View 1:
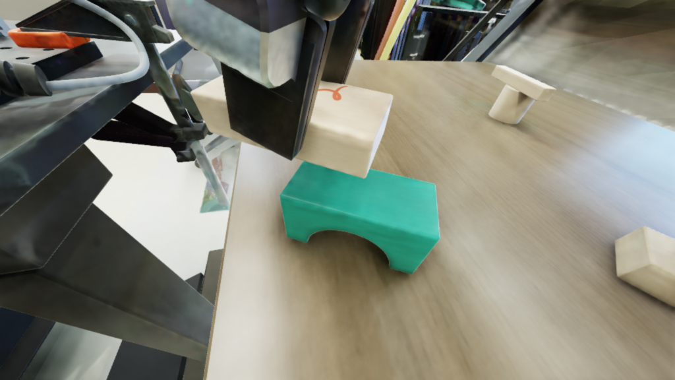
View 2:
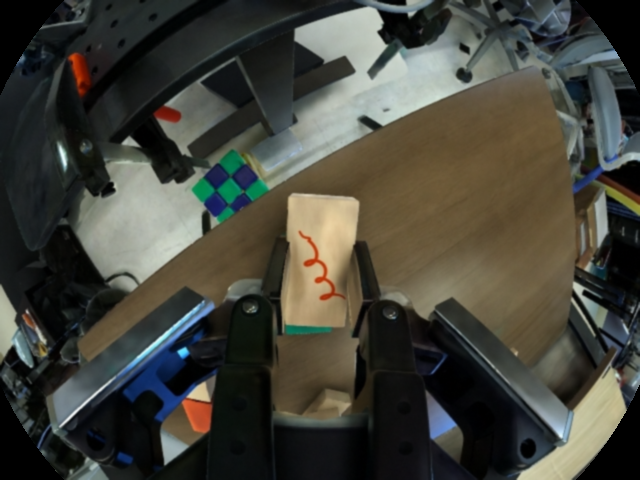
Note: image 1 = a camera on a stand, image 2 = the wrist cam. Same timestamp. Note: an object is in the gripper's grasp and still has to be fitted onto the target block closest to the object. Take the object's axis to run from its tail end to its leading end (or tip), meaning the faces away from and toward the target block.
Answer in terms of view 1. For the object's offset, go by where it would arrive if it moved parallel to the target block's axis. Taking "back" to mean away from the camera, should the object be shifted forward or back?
forward
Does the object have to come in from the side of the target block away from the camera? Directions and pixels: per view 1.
Yes
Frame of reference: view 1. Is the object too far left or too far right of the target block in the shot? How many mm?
Left, 26 mm
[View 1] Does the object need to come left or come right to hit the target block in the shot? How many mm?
Right, 26 mm
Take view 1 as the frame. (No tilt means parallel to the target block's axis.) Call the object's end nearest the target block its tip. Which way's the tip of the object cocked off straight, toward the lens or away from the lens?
Away
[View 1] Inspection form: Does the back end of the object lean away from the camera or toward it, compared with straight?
The back end leans 5° toward the camera.
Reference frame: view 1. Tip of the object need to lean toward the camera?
Yes
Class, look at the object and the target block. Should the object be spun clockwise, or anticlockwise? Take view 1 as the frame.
anticlockwise
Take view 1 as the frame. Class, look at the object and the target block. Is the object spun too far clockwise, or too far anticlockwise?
clockwise
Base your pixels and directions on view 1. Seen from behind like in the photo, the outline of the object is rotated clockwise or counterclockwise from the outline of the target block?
clockwise
